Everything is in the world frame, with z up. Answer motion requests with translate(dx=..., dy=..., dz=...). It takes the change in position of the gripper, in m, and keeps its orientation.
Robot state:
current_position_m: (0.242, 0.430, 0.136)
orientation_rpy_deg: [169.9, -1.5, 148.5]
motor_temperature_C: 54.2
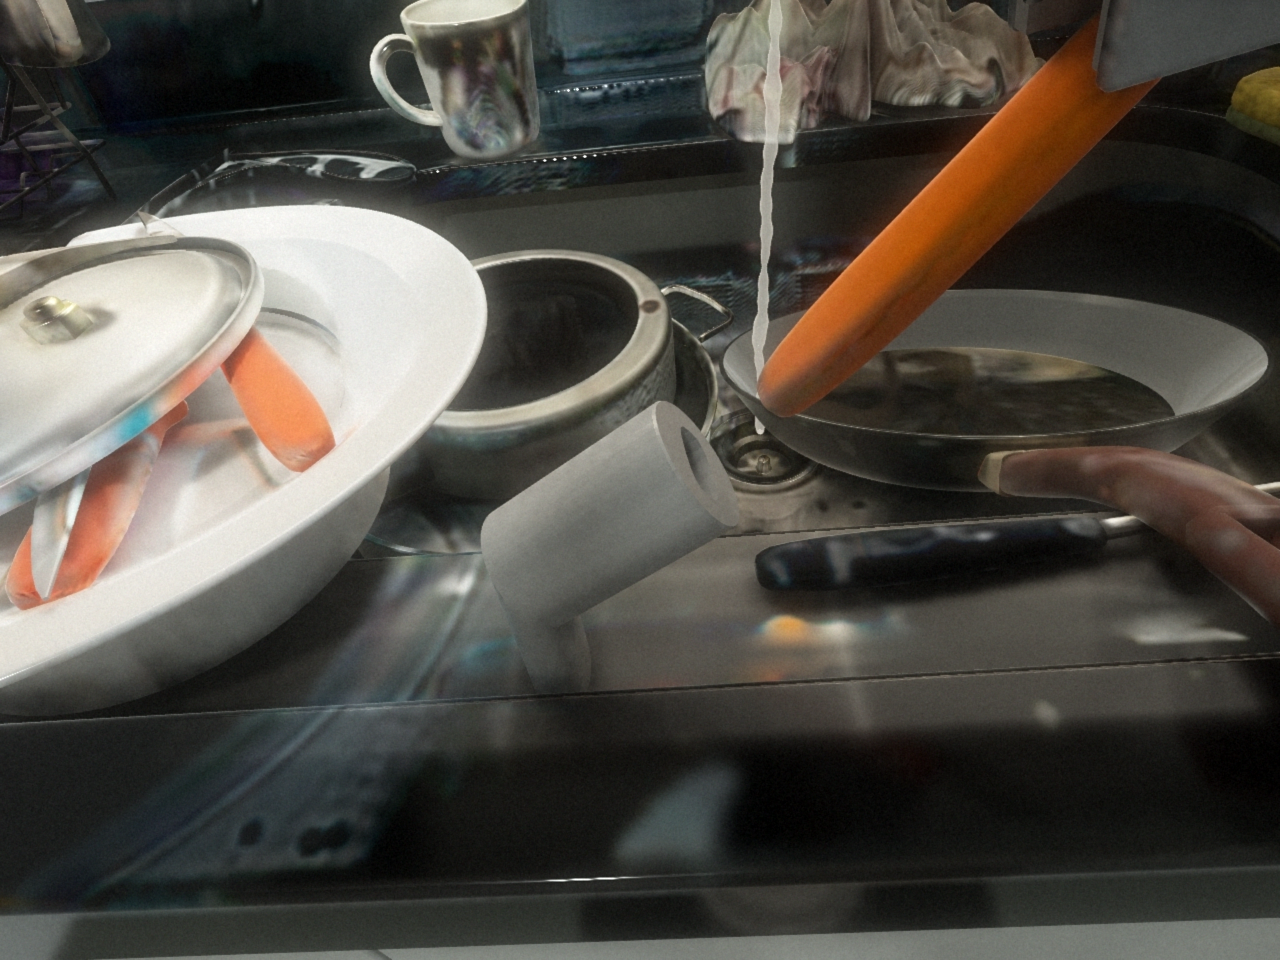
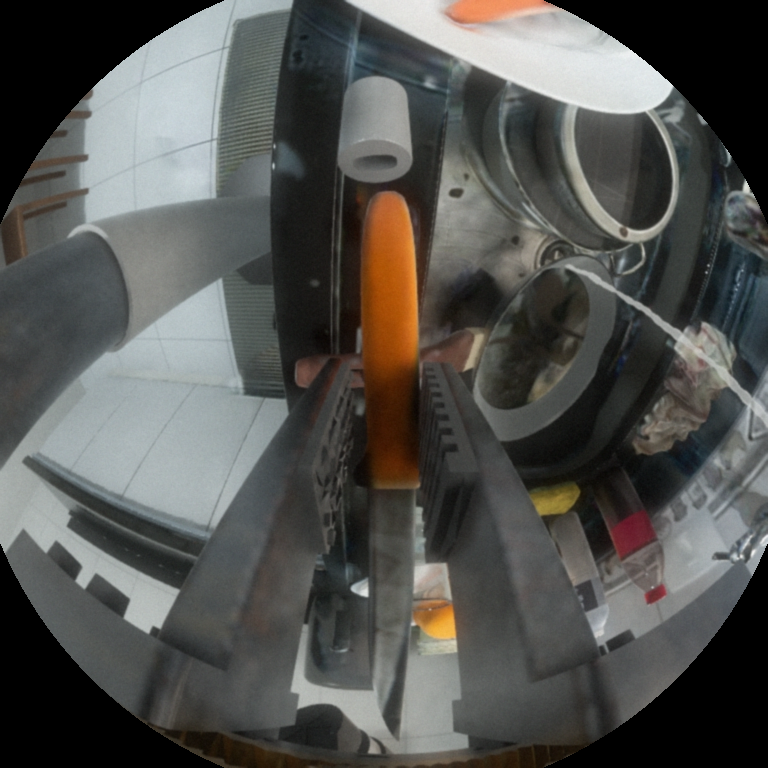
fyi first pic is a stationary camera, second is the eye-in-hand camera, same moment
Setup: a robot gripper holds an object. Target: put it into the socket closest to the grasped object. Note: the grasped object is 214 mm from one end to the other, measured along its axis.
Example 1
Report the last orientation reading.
[169.9, -1.5, 148.5]
